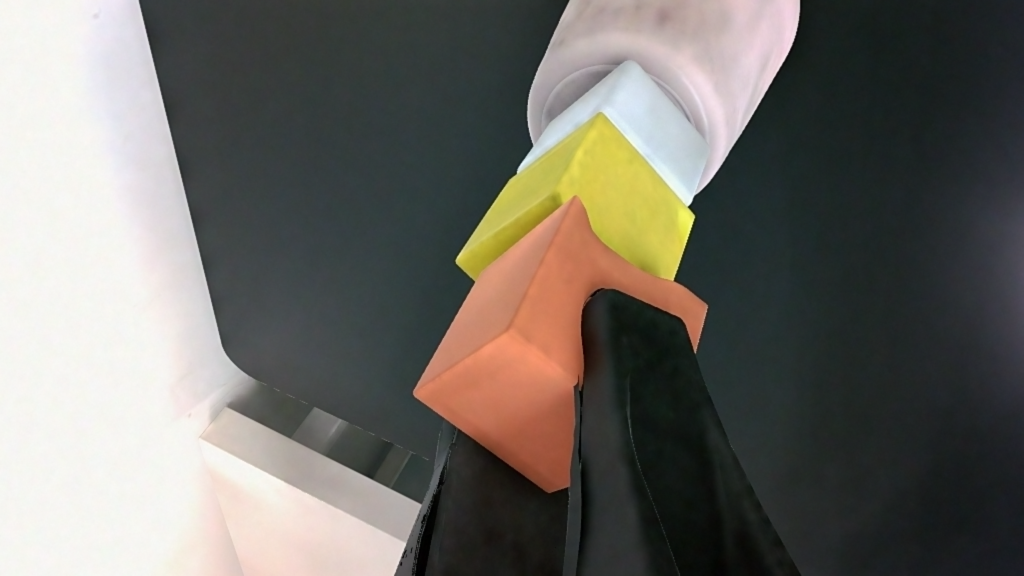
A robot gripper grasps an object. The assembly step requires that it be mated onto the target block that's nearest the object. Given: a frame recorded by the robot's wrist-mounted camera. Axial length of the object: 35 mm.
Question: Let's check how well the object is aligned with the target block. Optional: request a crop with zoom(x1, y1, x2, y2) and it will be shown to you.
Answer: zoom(340, 0, 900, 560)
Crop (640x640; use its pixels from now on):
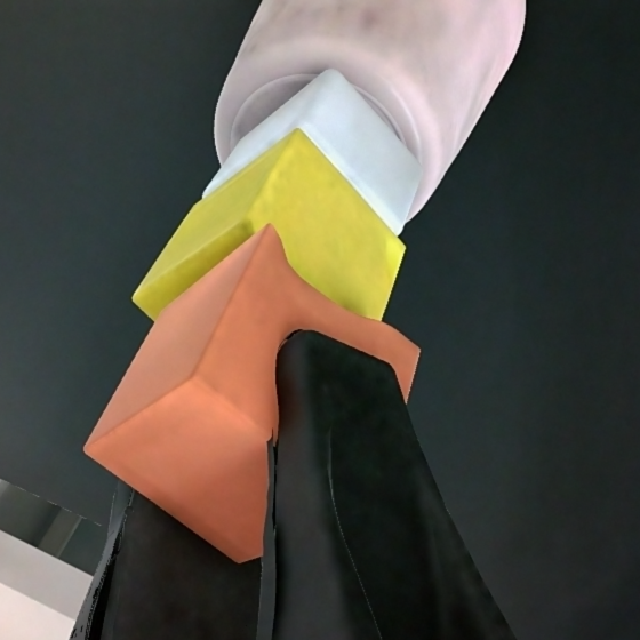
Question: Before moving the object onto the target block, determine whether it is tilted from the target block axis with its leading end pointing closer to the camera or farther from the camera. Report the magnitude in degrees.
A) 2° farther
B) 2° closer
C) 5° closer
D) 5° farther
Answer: B
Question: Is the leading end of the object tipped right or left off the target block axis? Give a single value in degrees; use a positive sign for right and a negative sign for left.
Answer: -1
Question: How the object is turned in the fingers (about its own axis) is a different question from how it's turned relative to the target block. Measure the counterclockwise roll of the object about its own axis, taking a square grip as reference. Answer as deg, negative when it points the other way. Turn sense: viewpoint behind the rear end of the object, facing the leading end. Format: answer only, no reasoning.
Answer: +5
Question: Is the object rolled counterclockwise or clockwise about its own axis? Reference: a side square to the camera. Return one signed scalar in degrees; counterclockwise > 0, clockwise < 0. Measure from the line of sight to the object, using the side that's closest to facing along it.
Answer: -24
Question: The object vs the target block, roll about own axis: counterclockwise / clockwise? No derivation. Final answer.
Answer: Counterclockwise
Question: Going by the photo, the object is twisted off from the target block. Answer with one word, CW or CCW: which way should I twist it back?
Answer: CW
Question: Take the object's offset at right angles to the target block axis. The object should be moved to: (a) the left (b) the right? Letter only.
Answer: a
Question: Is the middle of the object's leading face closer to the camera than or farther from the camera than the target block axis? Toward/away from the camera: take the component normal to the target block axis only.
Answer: Closer
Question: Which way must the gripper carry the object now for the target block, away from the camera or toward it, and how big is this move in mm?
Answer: Away from the camera, 7 mm.
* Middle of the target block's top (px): (244, 327)
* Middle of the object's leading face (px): (284, 327)
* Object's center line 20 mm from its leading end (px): (249, 409)
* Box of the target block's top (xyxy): [127, 222, 372, 412]
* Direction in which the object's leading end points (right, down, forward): [0.36, -0.69, 0.63]
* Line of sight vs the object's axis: 48°
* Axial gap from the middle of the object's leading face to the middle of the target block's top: 2 mm
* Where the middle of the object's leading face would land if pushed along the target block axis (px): (287, 320)
